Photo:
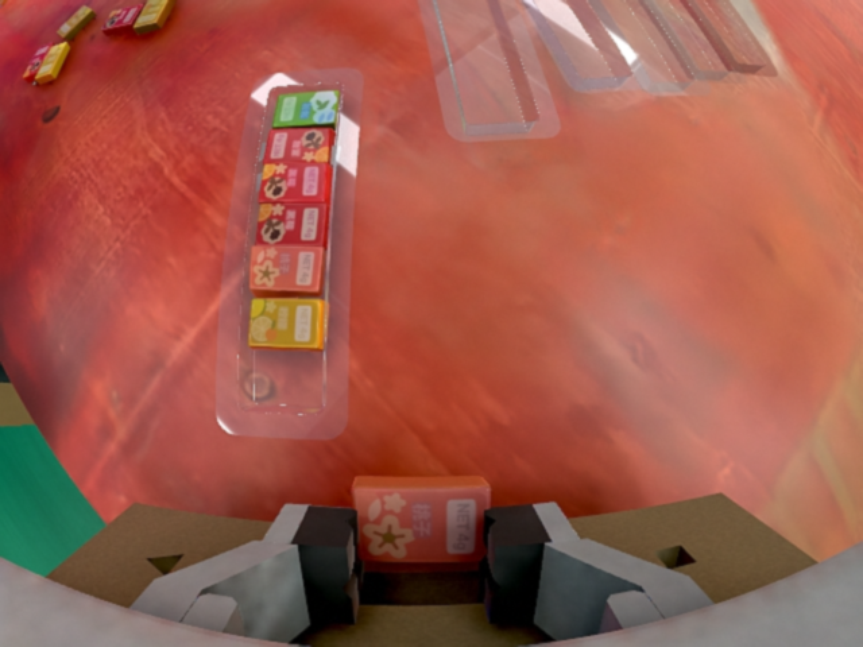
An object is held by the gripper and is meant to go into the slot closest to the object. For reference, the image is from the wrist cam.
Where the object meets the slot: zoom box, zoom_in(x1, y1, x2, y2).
zoom_in(250, 387, 510, 647)
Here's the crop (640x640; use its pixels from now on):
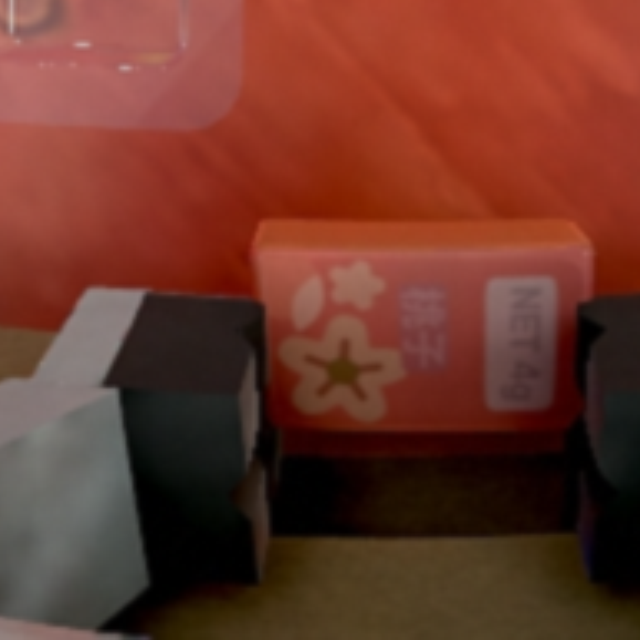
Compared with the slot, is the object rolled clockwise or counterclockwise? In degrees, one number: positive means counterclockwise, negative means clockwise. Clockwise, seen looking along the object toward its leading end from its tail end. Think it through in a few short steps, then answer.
Across its leading end, its midline runs from (263, 423) to (580, 420)
Matched to the slot, that would run from (263, 422) to (580, 420)
So it's rolled about 0°
Answer: 0
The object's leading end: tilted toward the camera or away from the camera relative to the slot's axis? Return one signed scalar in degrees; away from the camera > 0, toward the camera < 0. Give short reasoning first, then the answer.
Leading end at (421, 425)
10 mm back along its center line: (420, 320)
If it were straight, that would be at (420, 325)
The difference has a component of 5.6 px away from the camera
At about 6.23 px/mm, that's 5.6 / 6.23 = 0.9 mm
Its tail end leans asin(0.9 / 10) = 5° that way, so its leading end points toward the camera
Answer: -5
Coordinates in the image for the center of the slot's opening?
(420, 495)
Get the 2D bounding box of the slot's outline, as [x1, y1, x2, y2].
[230, 449, 611, 534]
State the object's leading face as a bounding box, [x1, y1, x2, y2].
[267, 402, 585, 446]
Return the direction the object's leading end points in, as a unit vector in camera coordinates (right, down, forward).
[0.00, 1.00, 0.00]
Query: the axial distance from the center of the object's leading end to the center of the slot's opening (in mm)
7.7
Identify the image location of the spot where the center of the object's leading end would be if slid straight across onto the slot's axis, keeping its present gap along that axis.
(418, 426)
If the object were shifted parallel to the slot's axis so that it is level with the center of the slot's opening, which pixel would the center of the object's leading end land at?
(423, 494)
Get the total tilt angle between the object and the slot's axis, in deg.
5
